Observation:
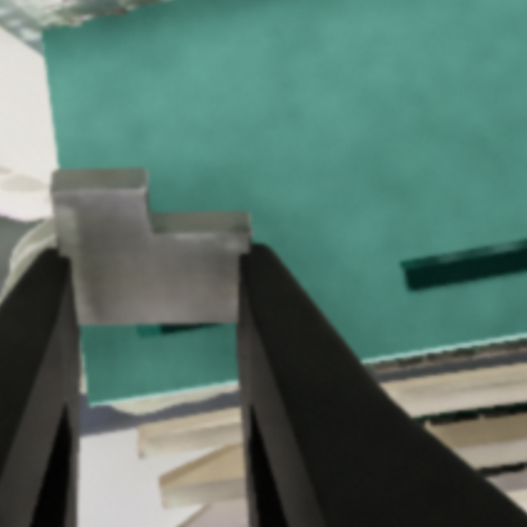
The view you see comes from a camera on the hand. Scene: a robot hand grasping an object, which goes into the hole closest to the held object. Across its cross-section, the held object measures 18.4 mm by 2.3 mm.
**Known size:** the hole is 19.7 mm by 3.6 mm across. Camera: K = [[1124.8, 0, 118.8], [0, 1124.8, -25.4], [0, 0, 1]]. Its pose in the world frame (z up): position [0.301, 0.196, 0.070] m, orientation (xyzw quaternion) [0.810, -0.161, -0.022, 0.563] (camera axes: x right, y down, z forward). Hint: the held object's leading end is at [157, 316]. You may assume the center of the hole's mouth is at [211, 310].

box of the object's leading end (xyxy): [66, 305, 250, 327]
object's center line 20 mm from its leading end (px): [151, 178]
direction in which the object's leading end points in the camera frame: [0.05, 0.80, 0.59]
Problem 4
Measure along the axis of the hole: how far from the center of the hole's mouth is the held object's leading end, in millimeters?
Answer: Unclear from nearly end-on: about 15 to 31 mm. A side view would settle it.
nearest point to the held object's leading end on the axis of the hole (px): [154, 298]
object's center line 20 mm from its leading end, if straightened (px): [97, 306]
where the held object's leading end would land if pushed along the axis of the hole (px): [214, 325]
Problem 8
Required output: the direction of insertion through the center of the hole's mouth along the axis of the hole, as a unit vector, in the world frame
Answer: [0.00, -1.00, 0.00]
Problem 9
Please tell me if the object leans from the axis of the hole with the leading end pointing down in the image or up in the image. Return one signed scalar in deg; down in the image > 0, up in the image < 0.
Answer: +34
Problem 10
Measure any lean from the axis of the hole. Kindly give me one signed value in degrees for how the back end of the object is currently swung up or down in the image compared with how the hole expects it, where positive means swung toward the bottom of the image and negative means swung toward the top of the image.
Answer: -34°
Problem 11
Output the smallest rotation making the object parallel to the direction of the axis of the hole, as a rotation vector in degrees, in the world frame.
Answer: [32, 0, 17]
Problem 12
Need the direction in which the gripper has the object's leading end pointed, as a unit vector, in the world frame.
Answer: [-0.27, -0.80, 0.53]
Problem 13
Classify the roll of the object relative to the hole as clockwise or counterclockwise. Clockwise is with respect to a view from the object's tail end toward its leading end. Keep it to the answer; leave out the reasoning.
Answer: clockwise
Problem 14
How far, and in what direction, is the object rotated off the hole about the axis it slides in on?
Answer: 4 degrees clockwise
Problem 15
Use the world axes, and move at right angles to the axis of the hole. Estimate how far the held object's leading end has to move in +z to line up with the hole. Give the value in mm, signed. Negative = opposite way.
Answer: -1.7
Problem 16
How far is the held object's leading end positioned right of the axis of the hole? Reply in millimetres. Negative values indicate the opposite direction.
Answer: +0.4
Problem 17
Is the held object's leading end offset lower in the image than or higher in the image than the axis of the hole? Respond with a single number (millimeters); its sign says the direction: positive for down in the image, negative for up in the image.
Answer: +1.7
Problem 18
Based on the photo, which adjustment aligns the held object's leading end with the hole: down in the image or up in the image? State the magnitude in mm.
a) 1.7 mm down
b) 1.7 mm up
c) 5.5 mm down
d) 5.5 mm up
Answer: b
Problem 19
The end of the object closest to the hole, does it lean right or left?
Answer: It leans left.
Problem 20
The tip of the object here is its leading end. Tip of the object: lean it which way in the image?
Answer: Right
